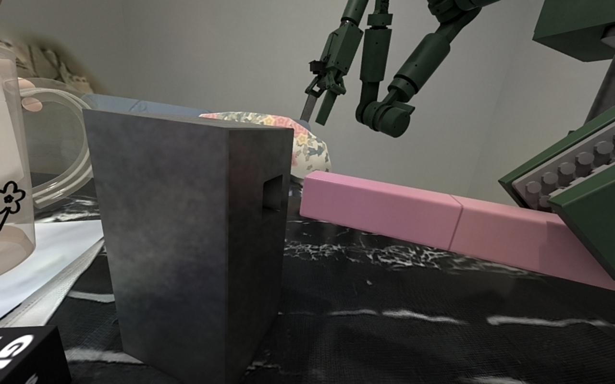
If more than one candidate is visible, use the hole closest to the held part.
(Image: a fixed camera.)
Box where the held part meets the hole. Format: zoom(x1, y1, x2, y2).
zoom(210, 0, 500, 290)
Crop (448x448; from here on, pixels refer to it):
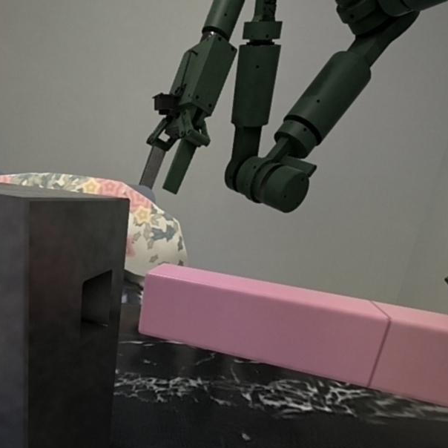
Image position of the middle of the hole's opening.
(96, 306)
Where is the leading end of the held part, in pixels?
(150, 295)
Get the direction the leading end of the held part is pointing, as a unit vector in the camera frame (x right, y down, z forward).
[-0.95, -0.20, 0.25]
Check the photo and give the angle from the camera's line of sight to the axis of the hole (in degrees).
66°
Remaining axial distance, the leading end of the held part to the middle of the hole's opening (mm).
12 mm
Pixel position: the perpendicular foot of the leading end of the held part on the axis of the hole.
(147, 317)
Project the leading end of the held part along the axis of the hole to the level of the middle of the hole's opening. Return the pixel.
(99, 285)
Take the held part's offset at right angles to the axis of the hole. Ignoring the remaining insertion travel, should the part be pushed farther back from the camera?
Yes.
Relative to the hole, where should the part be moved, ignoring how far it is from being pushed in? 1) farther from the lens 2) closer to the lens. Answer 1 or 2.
1
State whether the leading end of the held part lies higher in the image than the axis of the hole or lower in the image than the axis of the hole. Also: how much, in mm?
Higher, 5 mm
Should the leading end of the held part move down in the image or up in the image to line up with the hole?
Down
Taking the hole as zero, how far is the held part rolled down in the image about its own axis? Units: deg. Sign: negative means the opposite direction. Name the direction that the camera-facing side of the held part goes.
-1
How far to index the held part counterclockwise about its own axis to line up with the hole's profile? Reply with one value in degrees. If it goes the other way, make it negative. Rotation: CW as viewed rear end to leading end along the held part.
1
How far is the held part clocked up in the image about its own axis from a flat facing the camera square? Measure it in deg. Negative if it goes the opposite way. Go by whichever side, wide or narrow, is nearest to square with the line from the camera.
-16
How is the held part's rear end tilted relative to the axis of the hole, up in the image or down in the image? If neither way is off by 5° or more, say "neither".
neither
